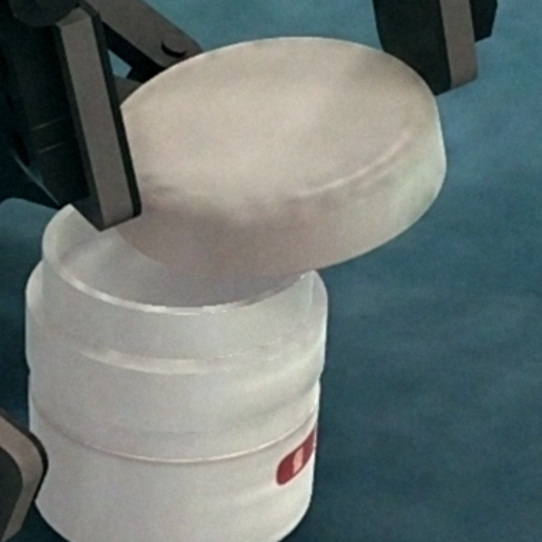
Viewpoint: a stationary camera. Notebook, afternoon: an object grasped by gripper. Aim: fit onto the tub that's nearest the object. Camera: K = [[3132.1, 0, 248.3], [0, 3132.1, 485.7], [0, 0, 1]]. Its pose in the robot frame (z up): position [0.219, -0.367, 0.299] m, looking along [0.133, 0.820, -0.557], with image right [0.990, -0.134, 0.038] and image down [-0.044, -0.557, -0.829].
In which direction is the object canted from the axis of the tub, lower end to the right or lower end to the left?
Right
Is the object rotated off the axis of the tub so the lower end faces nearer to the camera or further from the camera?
Further
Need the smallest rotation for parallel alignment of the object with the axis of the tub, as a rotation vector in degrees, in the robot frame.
[-3, 10, 0]
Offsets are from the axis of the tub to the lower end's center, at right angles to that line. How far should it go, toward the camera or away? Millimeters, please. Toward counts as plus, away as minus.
+8 mm
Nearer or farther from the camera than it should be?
farther
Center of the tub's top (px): (178, 243)
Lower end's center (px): (276, 182)
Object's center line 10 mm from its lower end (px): (268, 130)
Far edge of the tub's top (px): (182, 178)
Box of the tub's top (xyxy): [45, 180, 311, 311]
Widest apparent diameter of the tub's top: 267 px
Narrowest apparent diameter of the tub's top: 131 px
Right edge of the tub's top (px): (314, 249)
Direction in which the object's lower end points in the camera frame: [0.13, 0.78, 0.61]
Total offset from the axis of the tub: 17 mm
